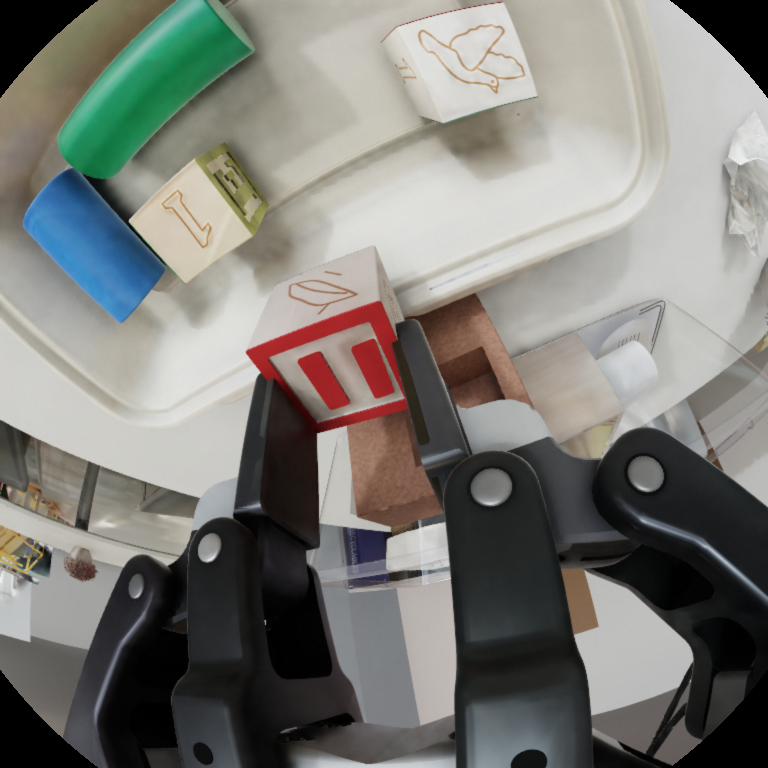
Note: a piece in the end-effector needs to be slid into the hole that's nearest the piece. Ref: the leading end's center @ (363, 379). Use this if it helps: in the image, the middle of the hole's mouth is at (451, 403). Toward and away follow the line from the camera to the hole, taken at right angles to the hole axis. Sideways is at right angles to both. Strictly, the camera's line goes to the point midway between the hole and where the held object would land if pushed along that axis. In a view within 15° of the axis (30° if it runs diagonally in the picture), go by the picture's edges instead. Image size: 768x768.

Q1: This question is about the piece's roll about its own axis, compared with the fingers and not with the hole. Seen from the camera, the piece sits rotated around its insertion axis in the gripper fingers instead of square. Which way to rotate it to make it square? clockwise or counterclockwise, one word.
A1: counterclockwise
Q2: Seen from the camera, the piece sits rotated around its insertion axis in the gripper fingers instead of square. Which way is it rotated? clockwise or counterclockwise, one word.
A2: clockwise
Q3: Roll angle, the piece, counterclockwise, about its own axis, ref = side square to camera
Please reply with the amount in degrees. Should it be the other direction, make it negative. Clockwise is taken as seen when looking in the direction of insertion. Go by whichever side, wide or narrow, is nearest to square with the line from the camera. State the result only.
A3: -18.5
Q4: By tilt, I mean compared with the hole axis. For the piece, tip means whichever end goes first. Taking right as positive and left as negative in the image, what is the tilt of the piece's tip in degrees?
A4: -12.5°
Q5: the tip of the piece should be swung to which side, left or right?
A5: right
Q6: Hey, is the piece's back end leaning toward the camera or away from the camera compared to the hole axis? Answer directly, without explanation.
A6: Away
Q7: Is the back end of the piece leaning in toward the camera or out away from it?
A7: away
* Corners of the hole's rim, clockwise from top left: (397, 383), (482, 345), (517, 428), (415, 467)
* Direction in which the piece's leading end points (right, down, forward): [0.33, 0.67, 0.67]
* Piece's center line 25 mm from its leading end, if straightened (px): (307, 325)
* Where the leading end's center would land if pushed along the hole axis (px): (410, 424)
